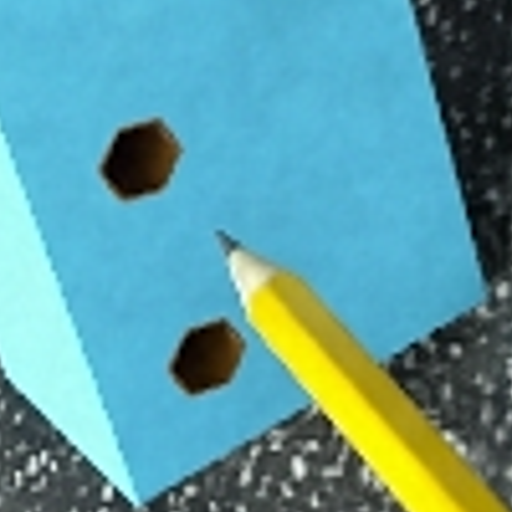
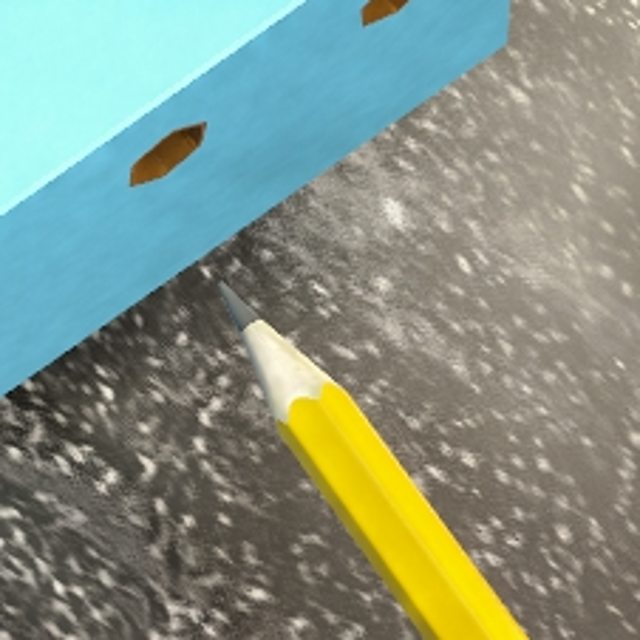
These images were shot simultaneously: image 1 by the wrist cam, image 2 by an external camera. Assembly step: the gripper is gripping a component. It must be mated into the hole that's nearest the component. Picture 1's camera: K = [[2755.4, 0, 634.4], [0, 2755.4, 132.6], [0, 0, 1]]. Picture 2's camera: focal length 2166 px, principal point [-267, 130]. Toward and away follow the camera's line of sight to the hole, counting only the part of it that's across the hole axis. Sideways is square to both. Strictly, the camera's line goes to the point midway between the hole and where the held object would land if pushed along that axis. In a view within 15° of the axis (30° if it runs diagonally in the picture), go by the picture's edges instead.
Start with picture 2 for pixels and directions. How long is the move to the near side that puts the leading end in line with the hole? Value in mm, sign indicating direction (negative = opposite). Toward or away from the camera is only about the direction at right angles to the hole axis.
0.6

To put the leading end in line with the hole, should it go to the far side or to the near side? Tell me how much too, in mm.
0.6 mm to the near side

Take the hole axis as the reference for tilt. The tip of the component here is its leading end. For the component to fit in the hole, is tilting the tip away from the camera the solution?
No

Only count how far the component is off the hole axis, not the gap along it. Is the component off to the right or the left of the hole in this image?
The left

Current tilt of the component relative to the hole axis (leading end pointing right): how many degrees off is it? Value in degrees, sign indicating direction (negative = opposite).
2

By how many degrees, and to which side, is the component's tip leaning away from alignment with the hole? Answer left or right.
2 degrees, right

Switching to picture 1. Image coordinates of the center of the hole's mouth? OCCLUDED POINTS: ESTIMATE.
[140, 160]

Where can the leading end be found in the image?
[217, 232]

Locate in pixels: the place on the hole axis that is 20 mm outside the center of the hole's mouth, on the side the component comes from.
[233, 234]

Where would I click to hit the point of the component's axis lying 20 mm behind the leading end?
[301, 329]

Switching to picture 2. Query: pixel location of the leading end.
[219, 283]

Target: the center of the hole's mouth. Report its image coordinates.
[167, 154]

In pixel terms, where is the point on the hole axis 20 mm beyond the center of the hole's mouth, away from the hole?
[293, 313]

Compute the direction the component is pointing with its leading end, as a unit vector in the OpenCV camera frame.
[-0.43, -0.73, 0.53]

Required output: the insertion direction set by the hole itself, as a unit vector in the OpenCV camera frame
[-0.50, -0.74, 0.44]

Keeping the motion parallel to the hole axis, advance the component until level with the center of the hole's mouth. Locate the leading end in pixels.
[138, 178]

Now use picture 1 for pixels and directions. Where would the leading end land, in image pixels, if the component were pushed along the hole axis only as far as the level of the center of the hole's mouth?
[157, 183]
